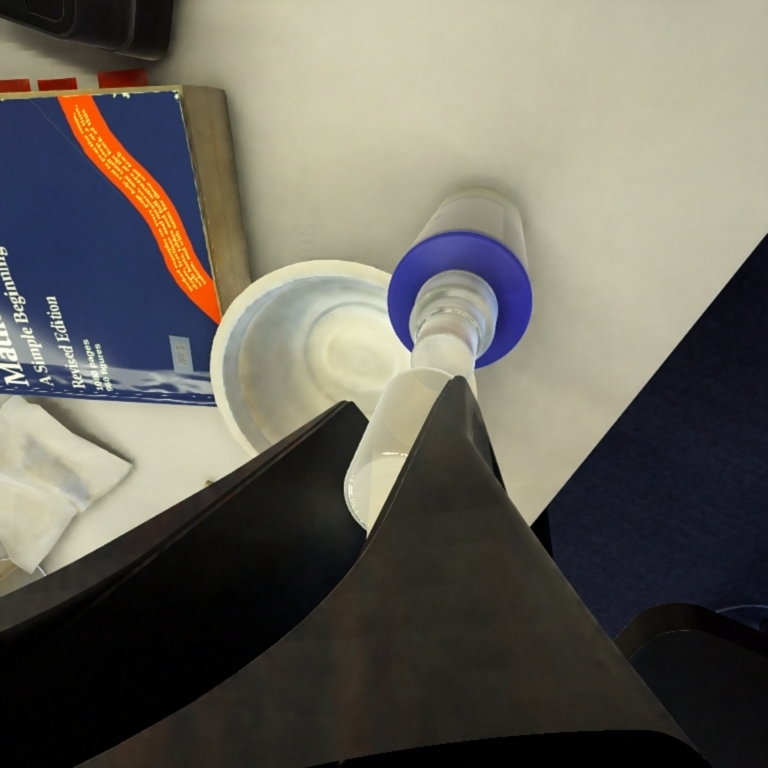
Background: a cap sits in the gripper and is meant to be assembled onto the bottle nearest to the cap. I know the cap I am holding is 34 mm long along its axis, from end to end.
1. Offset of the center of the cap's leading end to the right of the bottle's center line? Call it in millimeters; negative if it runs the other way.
-1
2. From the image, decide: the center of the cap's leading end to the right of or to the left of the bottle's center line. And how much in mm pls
Left, 1 mm
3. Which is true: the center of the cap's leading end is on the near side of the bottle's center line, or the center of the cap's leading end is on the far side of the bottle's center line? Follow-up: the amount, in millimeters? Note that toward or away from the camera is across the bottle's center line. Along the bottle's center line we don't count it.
Far side, 2 mm
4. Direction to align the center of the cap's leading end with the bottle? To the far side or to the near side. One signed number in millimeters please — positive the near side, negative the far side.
2
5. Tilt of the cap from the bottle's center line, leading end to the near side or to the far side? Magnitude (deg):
Near side, 0.3°
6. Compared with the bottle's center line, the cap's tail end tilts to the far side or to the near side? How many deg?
Far side, 0.3°
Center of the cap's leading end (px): [426, 410]
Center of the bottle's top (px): [441, 363]
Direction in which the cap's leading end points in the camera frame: [0.21, -0.43, 0.88]
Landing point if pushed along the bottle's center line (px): [437, 369]
